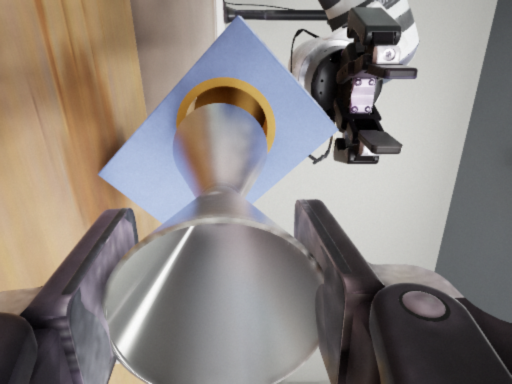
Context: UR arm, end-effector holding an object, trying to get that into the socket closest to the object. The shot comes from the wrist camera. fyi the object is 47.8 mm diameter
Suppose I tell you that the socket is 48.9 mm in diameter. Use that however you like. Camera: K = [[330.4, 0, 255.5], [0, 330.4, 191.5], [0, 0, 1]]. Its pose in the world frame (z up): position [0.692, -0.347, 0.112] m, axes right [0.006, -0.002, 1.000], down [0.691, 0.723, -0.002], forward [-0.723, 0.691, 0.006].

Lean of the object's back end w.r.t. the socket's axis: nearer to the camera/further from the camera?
nearer

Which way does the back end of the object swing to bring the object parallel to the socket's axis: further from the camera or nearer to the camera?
further

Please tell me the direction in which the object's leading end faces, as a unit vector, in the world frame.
[-0.93, 0.36, -0.09]

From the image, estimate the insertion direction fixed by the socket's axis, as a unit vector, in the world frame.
[-0.96, 0.28, 0.00]

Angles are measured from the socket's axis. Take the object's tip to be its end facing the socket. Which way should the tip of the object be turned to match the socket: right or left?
Right

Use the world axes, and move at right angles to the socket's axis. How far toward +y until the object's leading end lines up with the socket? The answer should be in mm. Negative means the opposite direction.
-2

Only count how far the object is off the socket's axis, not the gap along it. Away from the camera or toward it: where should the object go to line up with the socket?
Toward it

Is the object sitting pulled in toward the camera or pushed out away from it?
Pushed out away from the camera, 2 mm.
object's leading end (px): [220, 151]
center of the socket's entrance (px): [226, 129]
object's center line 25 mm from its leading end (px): [220, 166]
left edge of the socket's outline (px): [185, 117]
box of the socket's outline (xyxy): [184, 86, 267, 167]
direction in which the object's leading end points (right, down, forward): [-0.10, -0.38, 0.92]
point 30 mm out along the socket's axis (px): [221, 146]
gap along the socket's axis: 32 mm
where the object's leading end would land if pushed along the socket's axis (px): [225, 132]
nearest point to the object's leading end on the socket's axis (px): [221, 147]
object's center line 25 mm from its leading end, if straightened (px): [215, 171]
